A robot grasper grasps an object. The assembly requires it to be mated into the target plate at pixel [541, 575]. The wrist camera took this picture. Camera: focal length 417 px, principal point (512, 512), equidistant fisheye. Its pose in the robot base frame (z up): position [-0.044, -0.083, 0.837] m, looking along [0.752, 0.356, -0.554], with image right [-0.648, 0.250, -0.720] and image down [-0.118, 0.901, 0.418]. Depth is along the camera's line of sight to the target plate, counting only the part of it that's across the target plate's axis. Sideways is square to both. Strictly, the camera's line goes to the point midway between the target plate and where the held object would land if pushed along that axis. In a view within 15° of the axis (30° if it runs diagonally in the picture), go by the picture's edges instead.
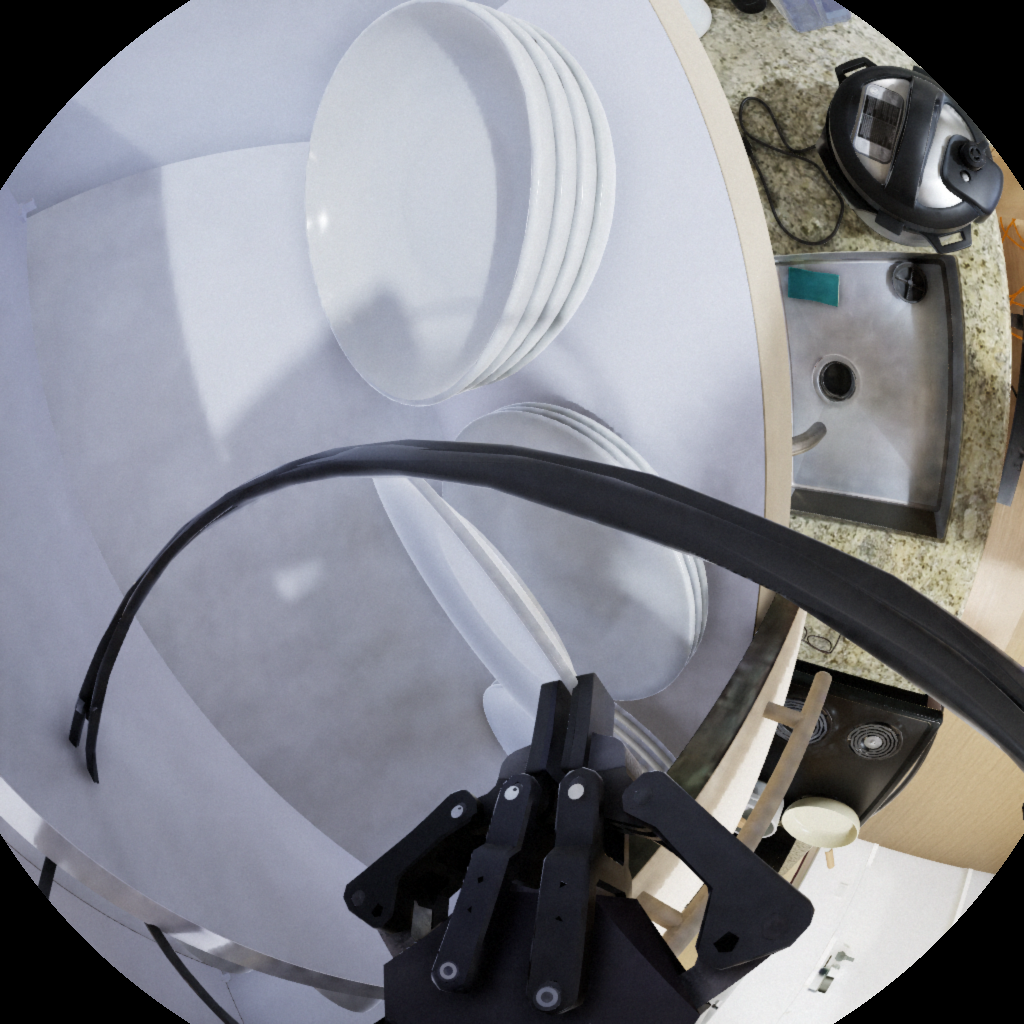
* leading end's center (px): (501, 601)
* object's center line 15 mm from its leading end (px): (480, 616)
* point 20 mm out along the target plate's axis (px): (520, 590)
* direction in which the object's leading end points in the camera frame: [0.78, -0.52, 0.34]
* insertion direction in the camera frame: [0.72, -0.42, 0.55]
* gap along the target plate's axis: 42.7 mm
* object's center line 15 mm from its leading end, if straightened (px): (482, 615)
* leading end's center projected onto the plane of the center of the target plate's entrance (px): (550, 566)
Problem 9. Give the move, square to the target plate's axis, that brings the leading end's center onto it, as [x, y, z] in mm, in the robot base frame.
[11.4, 9.8, 0.0]
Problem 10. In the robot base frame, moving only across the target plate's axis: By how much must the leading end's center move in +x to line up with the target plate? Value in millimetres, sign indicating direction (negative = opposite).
11.4
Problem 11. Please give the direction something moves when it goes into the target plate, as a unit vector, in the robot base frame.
[0.00, 0.00, -1.00]
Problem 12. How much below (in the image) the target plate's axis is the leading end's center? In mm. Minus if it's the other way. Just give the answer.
-1.1
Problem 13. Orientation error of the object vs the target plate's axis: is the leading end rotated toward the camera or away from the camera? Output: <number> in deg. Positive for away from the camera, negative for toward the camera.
-14
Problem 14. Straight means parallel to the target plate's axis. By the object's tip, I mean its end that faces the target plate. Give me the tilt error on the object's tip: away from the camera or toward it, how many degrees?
Toward the camera, 14°
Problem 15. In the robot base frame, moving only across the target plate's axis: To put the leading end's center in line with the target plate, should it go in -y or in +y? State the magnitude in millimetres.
+y, 9.8 mm
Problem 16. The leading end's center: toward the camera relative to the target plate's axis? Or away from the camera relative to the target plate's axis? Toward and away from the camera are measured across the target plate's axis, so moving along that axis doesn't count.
toward
